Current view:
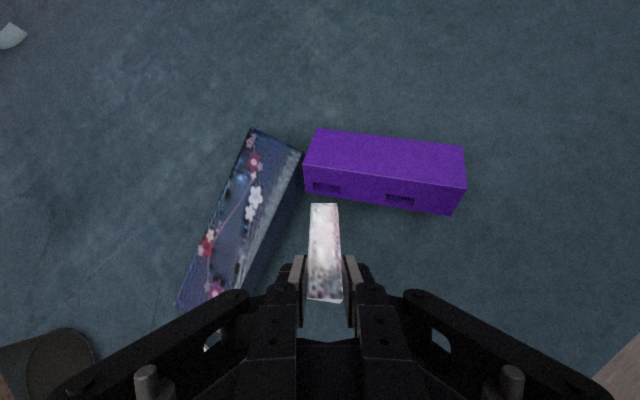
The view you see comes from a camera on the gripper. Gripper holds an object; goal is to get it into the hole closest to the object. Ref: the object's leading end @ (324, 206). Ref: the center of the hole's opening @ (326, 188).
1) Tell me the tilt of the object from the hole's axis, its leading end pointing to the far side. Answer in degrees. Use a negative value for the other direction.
15
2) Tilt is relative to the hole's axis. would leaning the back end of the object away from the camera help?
yes
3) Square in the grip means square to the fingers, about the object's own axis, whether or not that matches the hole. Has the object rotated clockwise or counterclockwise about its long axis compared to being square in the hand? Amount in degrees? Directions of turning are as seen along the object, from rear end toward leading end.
1 deg counterclockwise
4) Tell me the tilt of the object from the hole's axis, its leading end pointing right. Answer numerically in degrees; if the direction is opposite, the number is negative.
-11
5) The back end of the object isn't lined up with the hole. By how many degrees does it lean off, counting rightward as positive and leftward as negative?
+11°
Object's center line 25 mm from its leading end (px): (324, 229)
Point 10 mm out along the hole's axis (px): (323, 197)
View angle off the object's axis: 40 deg
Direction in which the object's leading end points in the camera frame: [0.01, -0.63, 0.78]
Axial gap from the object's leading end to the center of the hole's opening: 19 mm
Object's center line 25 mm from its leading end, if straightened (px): (316, 233)
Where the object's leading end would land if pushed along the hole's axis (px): (329, 188)
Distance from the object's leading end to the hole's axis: 2 mm
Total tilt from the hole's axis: 18 deg
